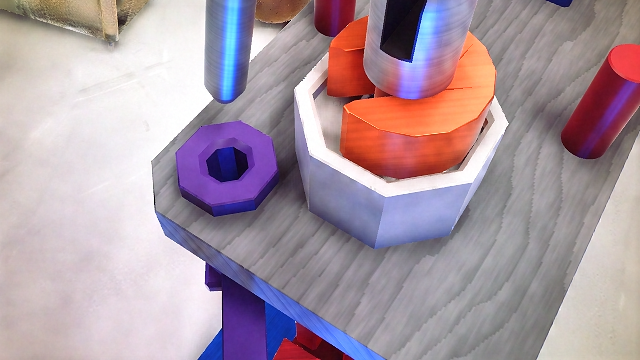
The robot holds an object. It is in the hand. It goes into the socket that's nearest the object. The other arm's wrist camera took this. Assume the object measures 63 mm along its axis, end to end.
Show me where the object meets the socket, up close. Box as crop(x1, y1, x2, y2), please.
crop(90, 0, 380, 290)
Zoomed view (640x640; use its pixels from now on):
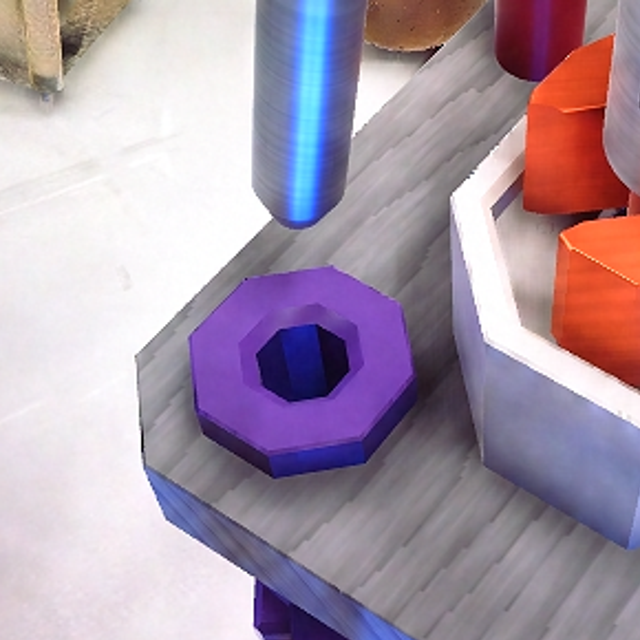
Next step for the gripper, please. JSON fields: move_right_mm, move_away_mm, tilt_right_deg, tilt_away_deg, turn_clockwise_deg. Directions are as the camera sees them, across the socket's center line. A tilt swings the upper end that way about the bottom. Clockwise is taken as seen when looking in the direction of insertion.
{"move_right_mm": -1.7, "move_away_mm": -4.5, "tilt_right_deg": -9, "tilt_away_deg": 3, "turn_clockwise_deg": 0}
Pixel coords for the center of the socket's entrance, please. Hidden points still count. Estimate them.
[301, 354]
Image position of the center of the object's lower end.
[296, 210]
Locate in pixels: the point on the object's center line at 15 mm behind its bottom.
[306, 68]
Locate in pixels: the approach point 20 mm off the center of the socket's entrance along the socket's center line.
[268, 191]
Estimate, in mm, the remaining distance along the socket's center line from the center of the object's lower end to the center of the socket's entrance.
13 mm
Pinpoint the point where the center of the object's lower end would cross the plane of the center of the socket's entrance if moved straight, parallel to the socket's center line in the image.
[313, 308]
